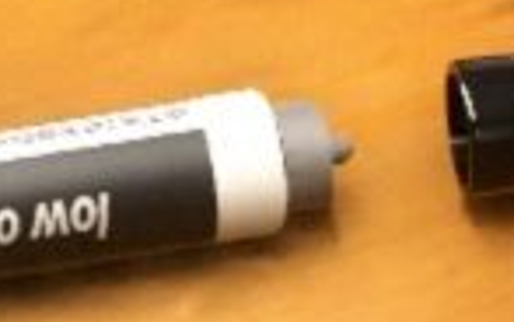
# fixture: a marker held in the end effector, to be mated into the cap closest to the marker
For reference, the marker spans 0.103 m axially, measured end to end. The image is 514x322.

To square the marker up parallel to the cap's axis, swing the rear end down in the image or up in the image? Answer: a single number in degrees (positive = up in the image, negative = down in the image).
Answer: 2
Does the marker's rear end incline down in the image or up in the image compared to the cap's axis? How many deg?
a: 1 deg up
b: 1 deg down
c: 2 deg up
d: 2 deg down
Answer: d
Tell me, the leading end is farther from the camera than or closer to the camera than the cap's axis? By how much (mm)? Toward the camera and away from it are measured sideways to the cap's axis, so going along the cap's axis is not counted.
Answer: Unclear from this view: probably between 7.0 mm closer and 5.0 mm farther. A closer look or another angle would help.
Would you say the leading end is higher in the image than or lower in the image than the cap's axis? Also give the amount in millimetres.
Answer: lower, 0.6 mm
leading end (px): (352, 147)
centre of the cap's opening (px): (458, 129)
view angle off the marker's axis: 77 deg
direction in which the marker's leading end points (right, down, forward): [0.97, -0.17, 0.16]
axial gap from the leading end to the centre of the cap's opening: 13.3 mm
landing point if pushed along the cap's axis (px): (457, 133)
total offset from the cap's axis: 1.7 mm
